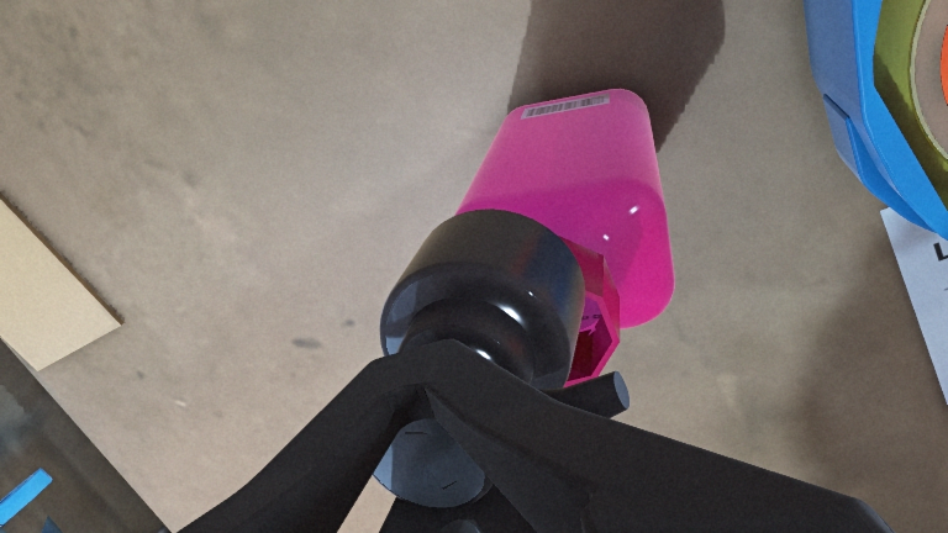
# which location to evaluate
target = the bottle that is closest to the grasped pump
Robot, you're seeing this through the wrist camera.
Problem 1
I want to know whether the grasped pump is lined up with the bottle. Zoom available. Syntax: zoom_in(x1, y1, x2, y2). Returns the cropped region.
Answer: zoom_in(250, 0, 770, 520)
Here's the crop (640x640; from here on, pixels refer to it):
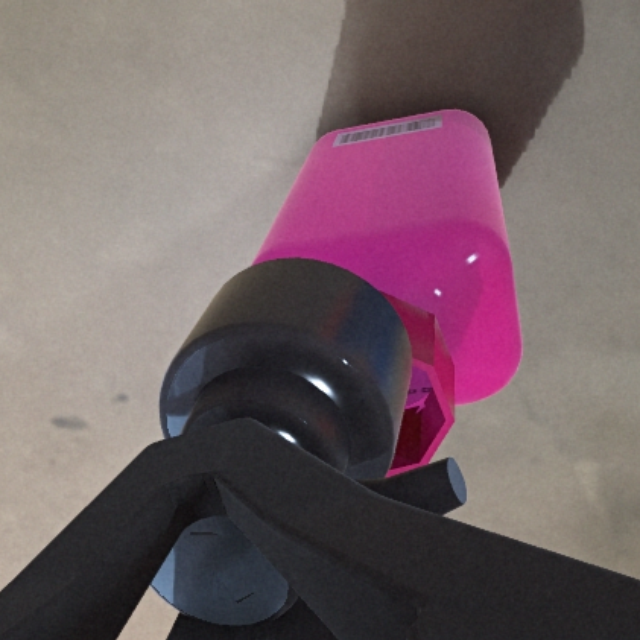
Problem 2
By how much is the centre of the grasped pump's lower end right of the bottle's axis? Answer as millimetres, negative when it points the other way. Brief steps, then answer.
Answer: Leading end at (304, 355), bottle at (368, 414)
Gap along the axis ≈ 5.6 mm
Pushed straight on, it lands at (309, 338)
Its miss has a component of 73.4 px left
Scale that way ≈ 5.83 px/mm
Offset = 73.4 / 5.83 = 12.6 mm
=> -12.6
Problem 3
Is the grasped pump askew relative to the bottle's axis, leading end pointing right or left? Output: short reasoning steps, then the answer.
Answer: Leading end at (304, 355)
30 mm back along its center line: (256, 468)
If it were straight, that would be at (273, 464)
The difference has a component of 16.3 px left
At about 7.39 px/mm, that's 16.3 / 7.39 = 2.2 mm
Its tail end leans asin(2.2 / 30) = 4° that way, so its leading end points right
=> right
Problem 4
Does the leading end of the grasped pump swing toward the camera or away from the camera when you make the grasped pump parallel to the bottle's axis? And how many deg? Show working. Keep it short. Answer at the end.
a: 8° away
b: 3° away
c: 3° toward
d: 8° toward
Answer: If it were straight, the grasped pump would be seen about 31° from end-on
It's seen about 34° from end-on
Its tail end leans 34 - 31 = 3° away from the camera, so its leading end points toward the camera
=> b
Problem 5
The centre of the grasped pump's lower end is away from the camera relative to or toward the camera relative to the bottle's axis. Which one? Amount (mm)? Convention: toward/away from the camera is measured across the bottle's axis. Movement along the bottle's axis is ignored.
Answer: 12.5 mm toward
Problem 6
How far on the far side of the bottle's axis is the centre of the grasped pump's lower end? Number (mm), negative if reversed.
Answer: -12.5
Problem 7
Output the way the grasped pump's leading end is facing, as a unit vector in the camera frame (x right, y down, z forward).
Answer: [0.25, -0.49, 0.84]
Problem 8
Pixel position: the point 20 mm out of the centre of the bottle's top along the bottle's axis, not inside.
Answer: (358, 485)
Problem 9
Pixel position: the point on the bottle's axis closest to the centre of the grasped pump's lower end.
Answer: (366, 432)
